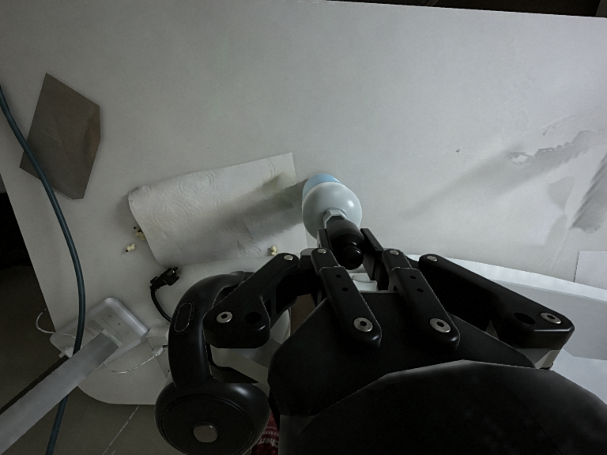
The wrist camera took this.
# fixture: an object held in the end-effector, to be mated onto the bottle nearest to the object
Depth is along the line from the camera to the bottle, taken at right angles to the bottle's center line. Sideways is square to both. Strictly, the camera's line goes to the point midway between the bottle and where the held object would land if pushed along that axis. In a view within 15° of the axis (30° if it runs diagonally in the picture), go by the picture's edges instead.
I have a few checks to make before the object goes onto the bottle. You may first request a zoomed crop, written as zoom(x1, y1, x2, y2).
zoom(280, 190, 380, 290)
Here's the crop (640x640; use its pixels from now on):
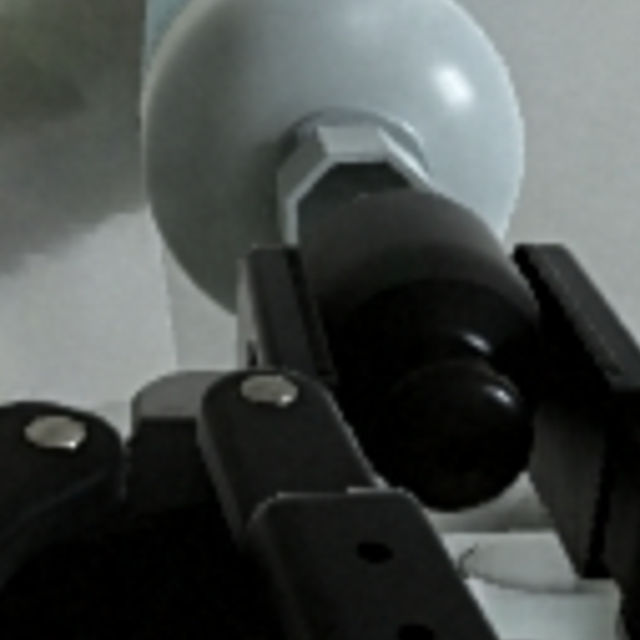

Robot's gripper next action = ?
Tilt the object's tail end 5° closer to the camera, pivoting on its leading end. Move the object 2 mm farther from the camera. Then guide it straight on.

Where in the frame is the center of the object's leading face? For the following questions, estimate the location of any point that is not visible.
(393, 294)

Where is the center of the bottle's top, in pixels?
(361, 224)

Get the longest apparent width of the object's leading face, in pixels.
233

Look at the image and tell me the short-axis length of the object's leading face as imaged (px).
207

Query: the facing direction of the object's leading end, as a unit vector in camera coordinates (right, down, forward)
[-0.02, -0.39, 0.92]

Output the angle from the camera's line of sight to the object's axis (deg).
27

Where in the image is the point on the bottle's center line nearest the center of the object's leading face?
(398, 305)

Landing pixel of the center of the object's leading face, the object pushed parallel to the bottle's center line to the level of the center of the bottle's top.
(357, 214)
